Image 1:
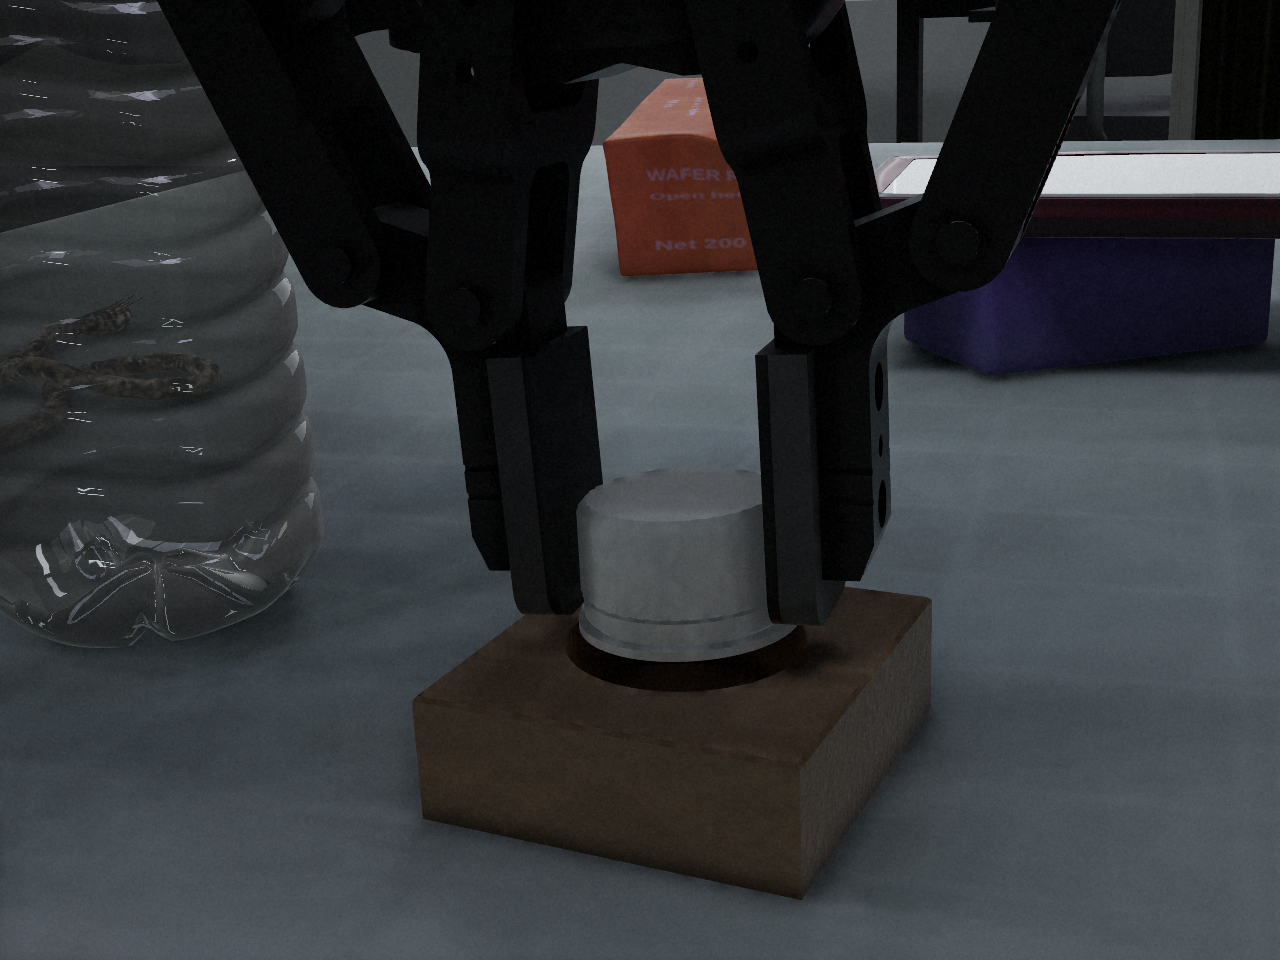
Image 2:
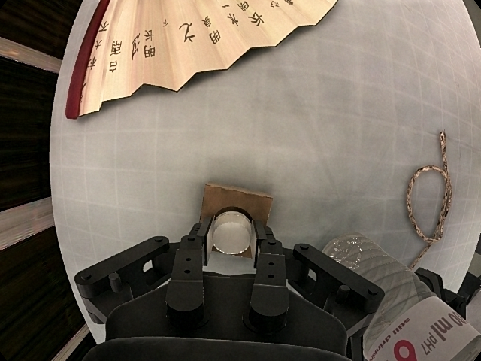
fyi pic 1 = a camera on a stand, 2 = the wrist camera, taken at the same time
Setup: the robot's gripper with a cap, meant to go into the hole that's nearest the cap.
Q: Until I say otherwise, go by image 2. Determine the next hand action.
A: Swing the cap's rear end 2° left, pivoting on its leading end. Shift the cap 1.6 mm toward the camera. Then guide it straight in.
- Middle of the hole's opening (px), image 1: [685, 638]
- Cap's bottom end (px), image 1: [689, 618]
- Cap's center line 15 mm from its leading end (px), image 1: [681, 517]
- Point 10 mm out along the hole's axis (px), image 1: [683, 572]
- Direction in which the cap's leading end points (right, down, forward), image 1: [0.08, 0.96, 0.28]
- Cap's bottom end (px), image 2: [232, 229]
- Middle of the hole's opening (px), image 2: [233, 226]
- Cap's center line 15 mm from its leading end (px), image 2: [231, 237]
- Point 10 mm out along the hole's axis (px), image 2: [232, 231]
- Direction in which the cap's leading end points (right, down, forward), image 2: [-0.01, -0.15, 0.99]
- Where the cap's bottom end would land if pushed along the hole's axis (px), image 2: [232, 228]
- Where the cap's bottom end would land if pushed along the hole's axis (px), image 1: [689, 634]
